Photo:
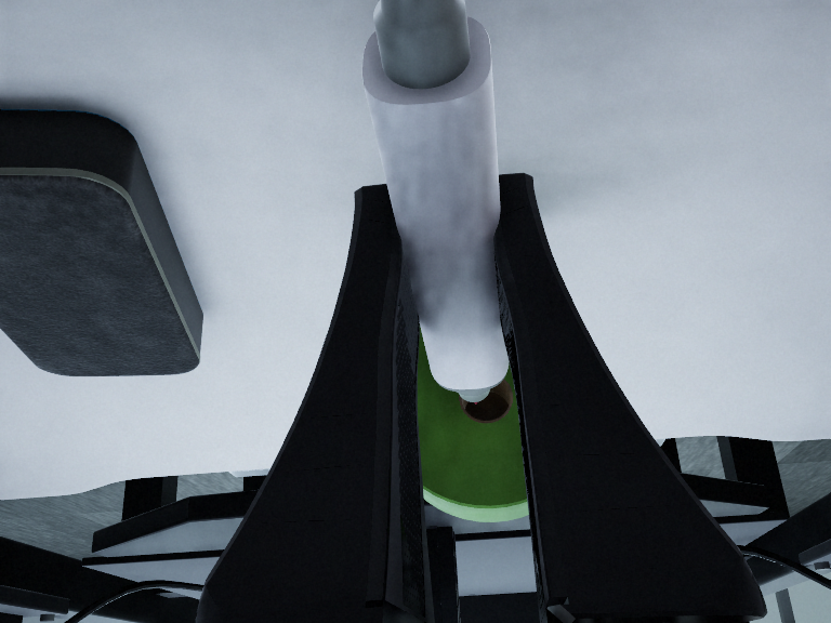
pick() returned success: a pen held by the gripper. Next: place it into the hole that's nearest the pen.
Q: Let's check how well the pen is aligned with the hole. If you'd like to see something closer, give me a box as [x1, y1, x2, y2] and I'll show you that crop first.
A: [430, 340, 550, 460]
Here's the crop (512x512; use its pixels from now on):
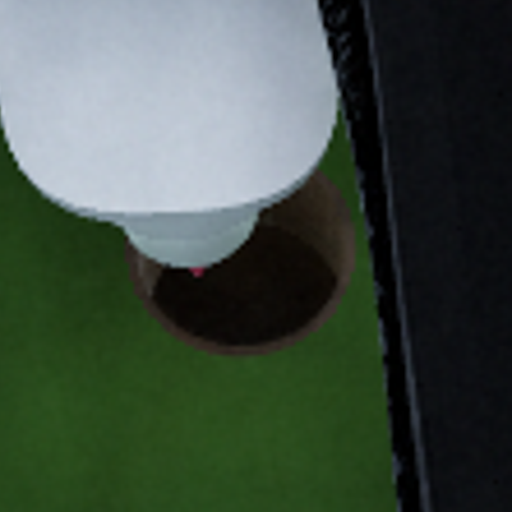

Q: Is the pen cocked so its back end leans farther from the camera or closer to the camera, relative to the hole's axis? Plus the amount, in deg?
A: farther, 7°

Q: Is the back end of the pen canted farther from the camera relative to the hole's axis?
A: yes

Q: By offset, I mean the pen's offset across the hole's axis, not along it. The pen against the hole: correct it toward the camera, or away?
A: away
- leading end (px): (198, 270)
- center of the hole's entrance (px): (240, 246)
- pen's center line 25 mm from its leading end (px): (166, 46)
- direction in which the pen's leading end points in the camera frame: [0.12, 0.52, 0.84]
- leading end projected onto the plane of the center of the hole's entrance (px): (199, 279)
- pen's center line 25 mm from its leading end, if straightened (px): (176, 104)
